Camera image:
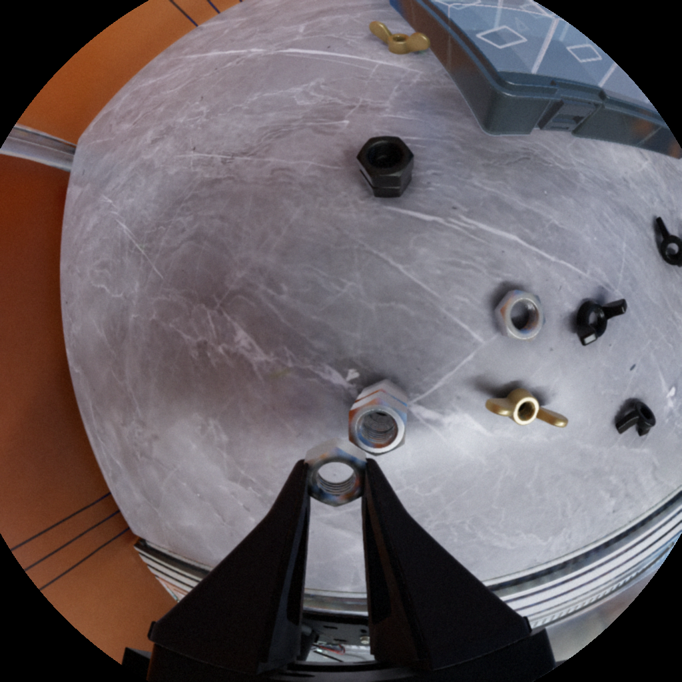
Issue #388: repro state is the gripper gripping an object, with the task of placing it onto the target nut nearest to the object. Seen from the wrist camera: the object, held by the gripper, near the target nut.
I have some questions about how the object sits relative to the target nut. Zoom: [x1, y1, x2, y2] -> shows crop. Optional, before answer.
[260, 330, 450, 520]
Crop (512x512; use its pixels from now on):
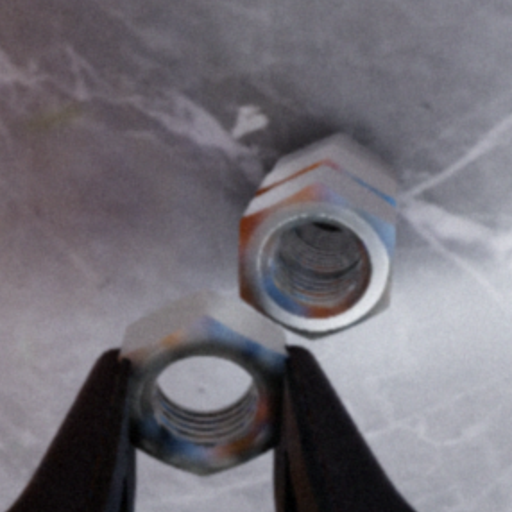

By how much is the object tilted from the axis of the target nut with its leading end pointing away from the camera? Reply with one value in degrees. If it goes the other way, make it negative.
9

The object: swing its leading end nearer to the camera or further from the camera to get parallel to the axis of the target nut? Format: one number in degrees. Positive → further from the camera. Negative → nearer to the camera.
-9

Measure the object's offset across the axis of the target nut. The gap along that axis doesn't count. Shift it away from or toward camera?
Toward

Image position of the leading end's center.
x=203, y=365

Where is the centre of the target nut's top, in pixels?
x=312, y=269

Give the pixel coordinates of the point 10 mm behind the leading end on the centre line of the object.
x=204, y=398

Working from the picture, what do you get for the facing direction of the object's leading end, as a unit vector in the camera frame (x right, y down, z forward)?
[-0.03, -0.02, 1.00]

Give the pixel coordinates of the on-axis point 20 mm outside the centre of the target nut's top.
x=293, y=333

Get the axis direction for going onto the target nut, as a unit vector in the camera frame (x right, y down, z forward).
[0.24, -0.10, 0.97]

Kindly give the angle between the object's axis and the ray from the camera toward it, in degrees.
28°

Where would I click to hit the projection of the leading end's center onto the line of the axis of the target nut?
x=305, y=294

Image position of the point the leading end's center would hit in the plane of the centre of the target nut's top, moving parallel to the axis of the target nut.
x=218, y=337
